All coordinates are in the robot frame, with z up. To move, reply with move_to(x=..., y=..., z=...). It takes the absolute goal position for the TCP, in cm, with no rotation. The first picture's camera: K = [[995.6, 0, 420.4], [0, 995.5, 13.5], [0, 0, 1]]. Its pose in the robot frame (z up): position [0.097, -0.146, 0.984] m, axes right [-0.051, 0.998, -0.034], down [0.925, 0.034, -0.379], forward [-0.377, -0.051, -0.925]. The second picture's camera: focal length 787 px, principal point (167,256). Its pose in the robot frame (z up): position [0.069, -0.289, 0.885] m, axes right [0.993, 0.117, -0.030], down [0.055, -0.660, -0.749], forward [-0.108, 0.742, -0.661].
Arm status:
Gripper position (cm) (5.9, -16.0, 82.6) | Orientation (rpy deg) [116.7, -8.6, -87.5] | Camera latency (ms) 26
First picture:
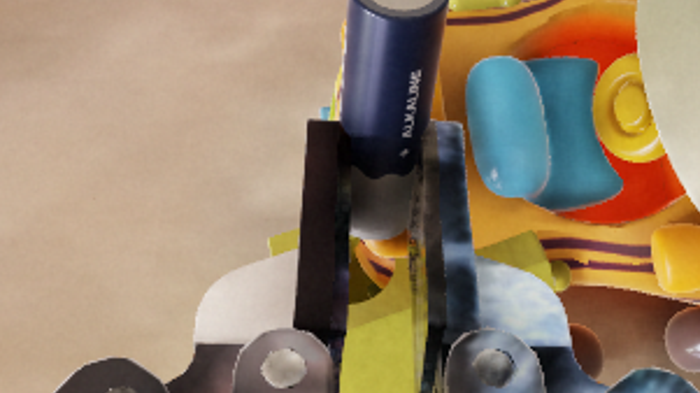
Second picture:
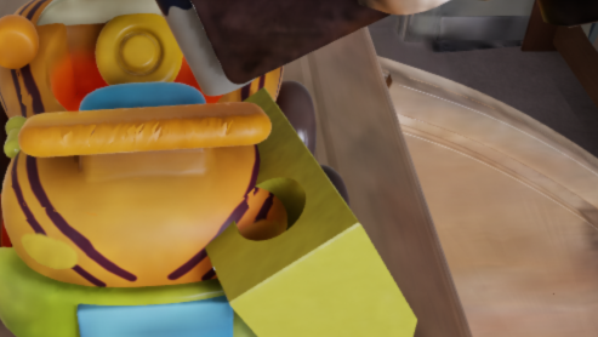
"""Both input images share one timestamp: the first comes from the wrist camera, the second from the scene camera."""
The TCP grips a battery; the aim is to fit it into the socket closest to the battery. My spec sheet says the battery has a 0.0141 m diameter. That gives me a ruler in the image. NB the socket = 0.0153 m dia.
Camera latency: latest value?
26 ms

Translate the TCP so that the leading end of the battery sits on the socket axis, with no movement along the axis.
move_to(x=5.5, y=-16.9, z=82.2)
